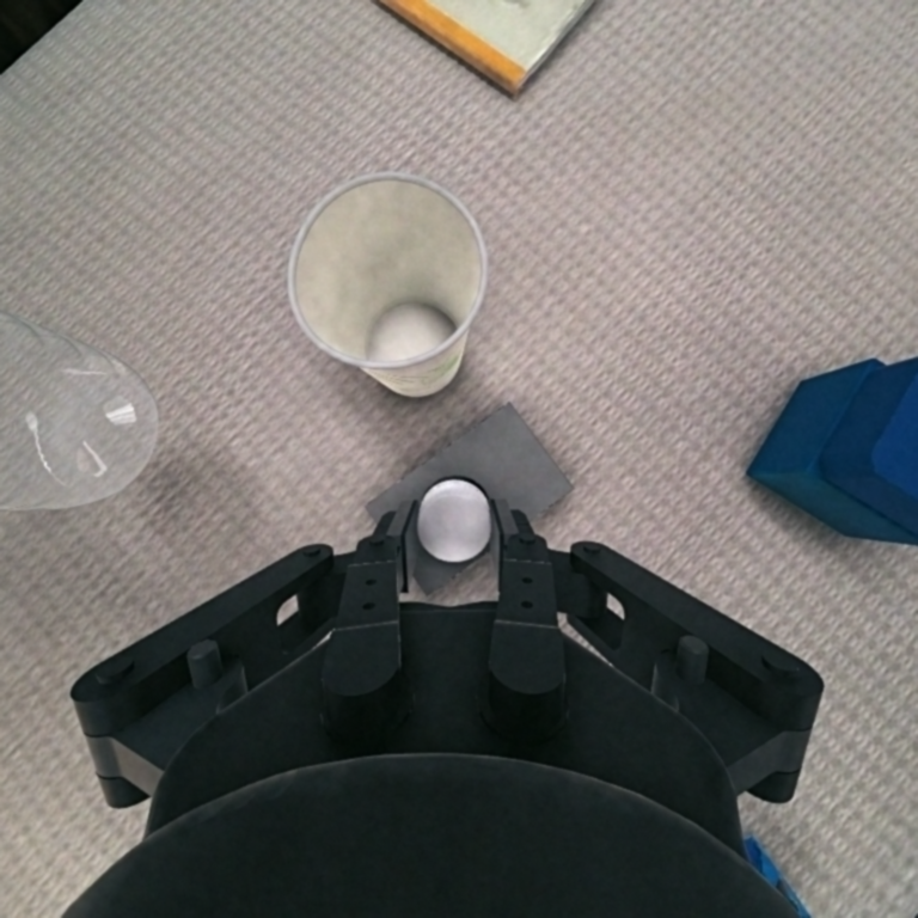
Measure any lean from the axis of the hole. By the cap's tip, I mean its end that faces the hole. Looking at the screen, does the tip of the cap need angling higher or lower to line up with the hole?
Lower
